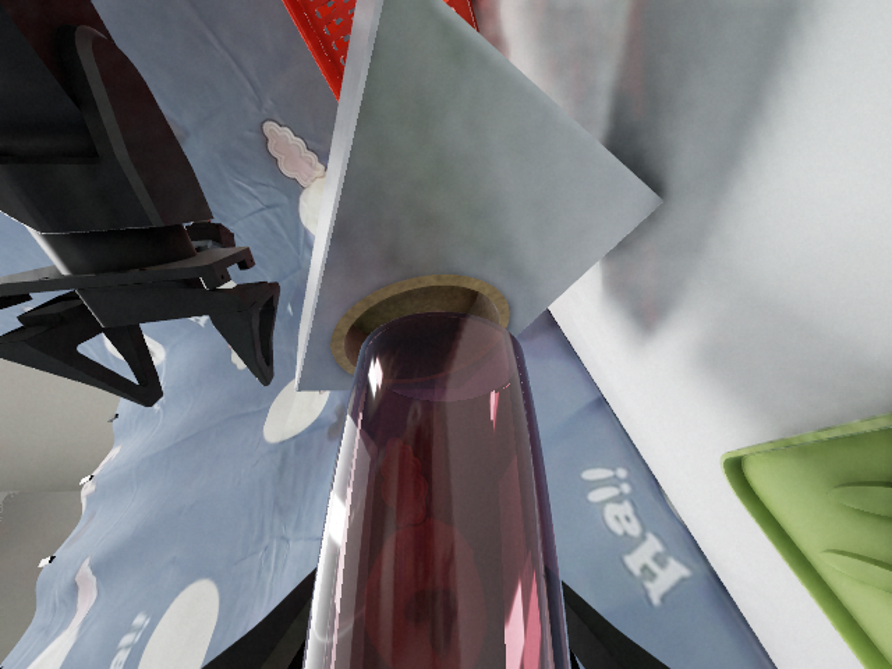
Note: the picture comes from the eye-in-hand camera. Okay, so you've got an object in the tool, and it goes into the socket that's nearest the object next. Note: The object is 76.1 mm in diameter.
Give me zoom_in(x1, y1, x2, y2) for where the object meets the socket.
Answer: zoom_in(210, 129, 750, 669)
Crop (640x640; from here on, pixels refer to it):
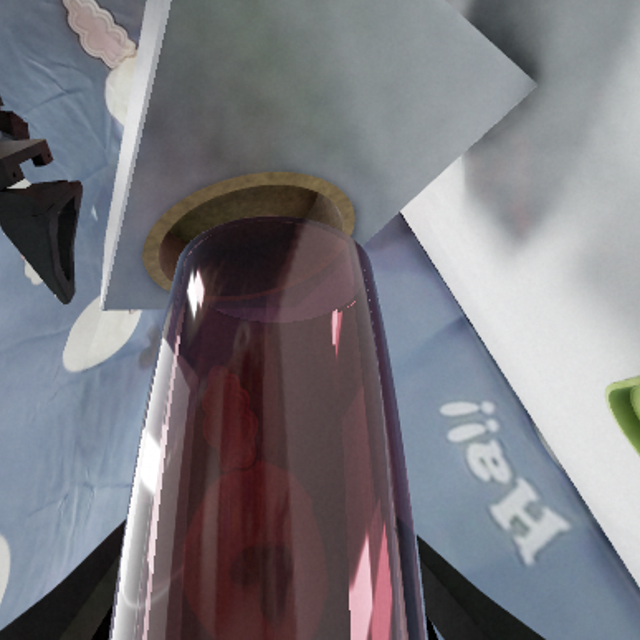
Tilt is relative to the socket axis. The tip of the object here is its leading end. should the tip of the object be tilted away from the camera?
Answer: no
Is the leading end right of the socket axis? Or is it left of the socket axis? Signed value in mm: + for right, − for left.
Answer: 4
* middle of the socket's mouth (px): (256, 252)
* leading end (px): (274, 282)
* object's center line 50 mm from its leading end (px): (272, 425)
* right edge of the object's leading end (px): (371, 276)
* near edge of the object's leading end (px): (261, 215)
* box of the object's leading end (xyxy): [177, 215, 371, 324]
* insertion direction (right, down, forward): [-0.25, -0.80, 0.55]
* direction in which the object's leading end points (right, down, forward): [0.00, -0.76, 0.64]
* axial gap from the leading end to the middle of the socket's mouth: 16 mm
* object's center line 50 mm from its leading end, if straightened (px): (313, 421)
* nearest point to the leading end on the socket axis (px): (264, 284)
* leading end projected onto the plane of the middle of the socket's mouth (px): (265, 250)
